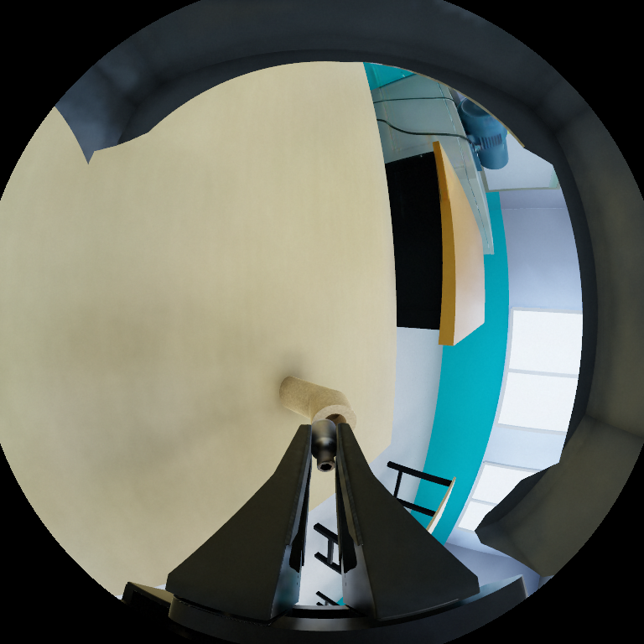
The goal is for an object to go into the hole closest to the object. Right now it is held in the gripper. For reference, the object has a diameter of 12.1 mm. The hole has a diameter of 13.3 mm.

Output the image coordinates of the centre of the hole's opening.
[334, 424]

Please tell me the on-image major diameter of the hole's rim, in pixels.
25 px

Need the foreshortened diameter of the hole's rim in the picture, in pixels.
20 px

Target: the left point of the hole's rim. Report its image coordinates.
[321, 427]

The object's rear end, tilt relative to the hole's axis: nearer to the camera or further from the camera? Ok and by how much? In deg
further, 6°

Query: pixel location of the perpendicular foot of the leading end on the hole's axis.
[339, 440]

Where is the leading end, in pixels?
[322, 427]

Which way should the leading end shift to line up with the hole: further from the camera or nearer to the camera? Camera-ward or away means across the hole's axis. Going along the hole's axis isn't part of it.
further

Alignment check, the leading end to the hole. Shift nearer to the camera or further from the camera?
further

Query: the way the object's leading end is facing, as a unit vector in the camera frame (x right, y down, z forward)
[-0.05, -0.28, 0.96]

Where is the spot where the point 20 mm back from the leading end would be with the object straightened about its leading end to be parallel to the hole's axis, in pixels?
[329, 456]

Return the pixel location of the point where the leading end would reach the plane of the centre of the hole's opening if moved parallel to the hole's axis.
[319, 412]

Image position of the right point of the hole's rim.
[346, 420]

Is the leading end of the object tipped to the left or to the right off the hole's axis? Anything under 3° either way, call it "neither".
right

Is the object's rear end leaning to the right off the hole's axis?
no
